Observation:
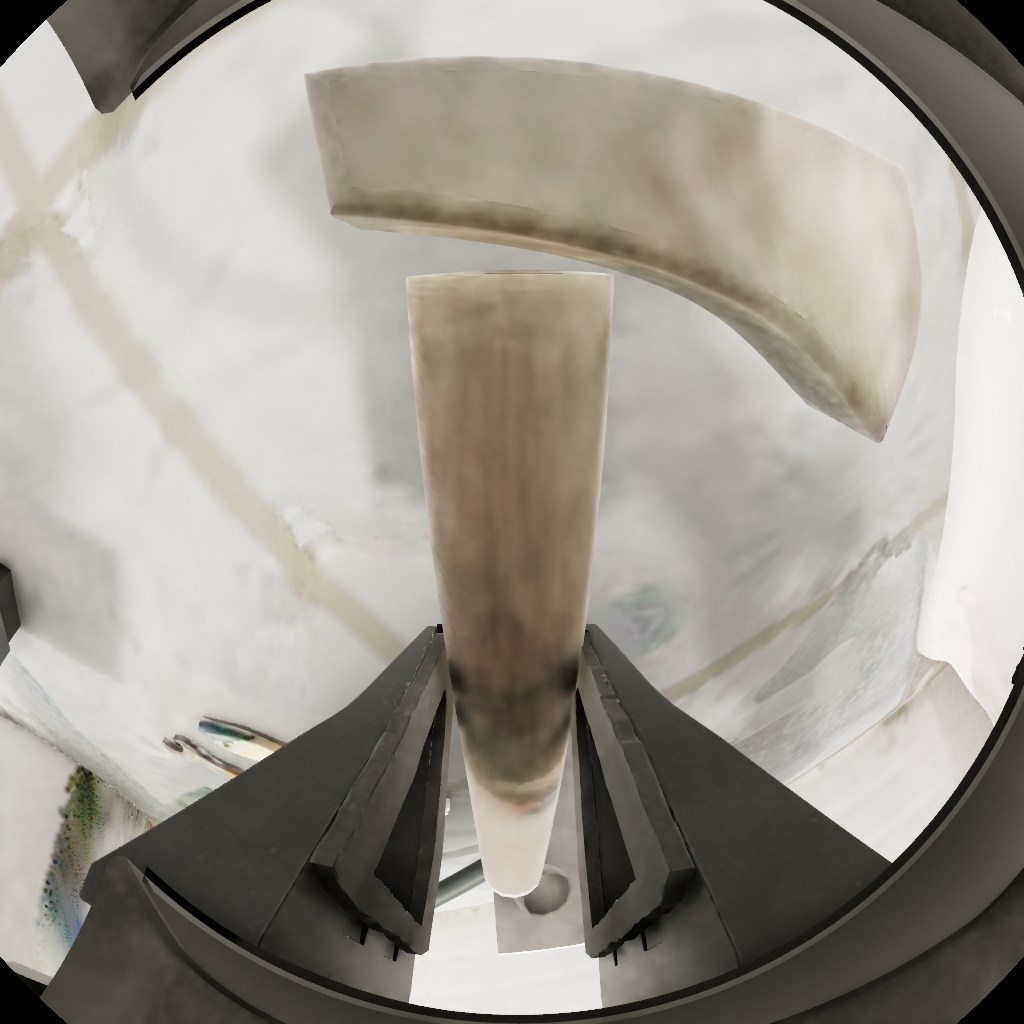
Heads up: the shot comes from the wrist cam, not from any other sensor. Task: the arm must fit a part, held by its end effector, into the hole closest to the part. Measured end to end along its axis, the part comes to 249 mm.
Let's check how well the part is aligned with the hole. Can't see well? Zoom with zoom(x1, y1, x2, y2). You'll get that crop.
zoom(350, 730, 620, 1000)
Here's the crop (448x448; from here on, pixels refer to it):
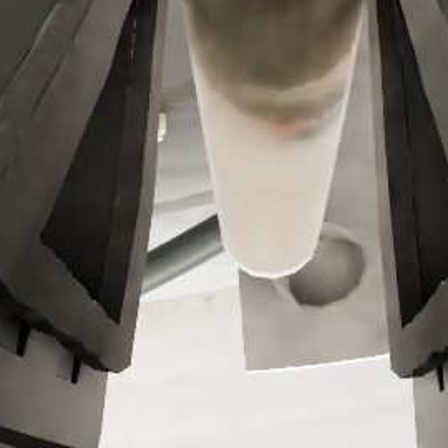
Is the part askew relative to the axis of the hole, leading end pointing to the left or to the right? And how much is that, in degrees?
left, 12°
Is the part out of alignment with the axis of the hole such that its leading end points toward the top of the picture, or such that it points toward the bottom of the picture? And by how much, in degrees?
down, 2°
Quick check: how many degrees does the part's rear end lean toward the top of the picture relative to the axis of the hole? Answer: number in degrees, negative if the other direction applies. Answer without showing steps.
2
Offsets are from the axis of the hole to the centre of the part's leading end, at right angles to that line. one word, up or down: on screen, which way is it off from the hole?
up
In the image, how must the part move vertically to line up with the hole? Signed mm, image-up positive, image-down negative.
-6 mm
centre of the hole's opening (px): (316, 263)
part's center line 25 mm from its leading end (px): (267, 211)
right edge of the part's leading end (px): (318, 235)
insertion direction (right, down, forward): [0.24, 0.82, 0.53]
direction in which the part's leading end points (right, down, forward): [0.03, 0.86, 0.50]
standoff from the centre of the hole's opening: 14 mm
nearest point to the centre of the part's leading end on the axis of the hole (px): (306, 255)
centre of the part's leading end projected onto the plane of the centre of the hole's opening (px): (281, 245)
